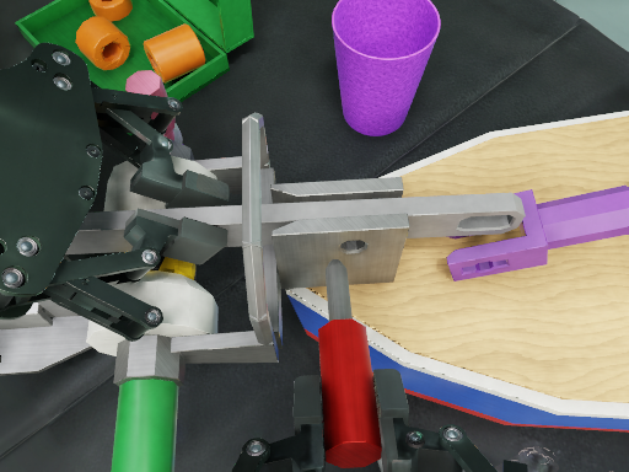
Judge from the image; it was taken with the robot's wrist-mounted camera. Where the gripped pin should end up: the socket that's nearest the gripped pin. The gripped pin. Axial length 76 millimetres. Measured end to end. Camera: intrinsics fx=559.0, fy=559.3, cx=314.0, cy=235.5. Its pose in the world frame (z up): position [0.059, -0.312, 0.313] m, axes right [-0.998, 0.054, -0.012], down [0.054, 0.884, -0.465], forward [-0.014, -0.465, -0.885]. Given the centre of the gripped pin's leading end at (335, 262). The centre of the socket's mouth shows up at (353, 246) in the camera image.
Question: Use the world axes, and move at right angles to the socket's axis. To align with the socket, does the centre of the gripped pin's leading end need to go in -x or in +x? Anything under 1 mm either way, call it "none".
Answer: -x
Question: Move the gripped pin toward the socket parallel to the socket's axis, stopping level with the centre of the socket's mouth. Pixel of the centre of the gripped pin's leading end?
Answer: (334, 251)
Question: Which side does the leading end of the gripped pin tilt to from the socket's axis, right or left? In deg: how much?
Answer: left, 1°
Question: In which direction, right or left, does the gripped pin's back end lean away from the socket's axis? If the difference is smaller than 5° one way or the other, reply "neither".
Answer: neither
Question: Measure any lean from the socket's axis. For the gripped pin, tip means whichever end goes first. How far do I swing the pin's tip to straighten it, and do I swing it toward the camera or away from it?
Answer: 19°, toward the camera
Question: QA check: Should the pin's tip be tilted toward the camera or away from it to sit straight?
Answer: The tip should be tilted 19° toward the camera.
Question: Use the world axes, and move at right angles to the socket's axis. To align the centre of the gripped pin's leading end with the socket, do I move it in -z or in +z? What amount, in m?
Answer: +z, 0.0031 m
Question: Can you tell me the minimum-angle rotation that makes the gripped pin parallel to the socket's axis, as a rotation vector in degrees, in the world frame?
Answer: [-19, 0, 0]
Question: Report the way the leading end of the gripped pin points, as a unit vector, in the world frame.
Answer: [0.00, -0.95, -0.32]
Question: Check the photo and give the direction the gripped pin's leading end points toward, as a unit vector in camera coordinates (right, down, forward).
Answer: [-0.04, -0.69, 0.73]
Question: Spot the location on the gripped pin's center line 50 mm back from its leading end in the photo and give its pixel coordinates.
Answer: (346, 376)
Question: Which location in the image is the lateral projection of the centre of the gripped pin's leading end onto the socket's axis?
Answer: (354, 258)
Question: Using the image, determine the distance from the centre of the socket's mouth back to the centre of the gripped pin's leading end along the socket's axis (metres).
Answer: 0.0048 m
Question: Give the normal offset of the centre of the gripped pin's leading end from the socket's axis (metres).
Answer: 0.0078 m
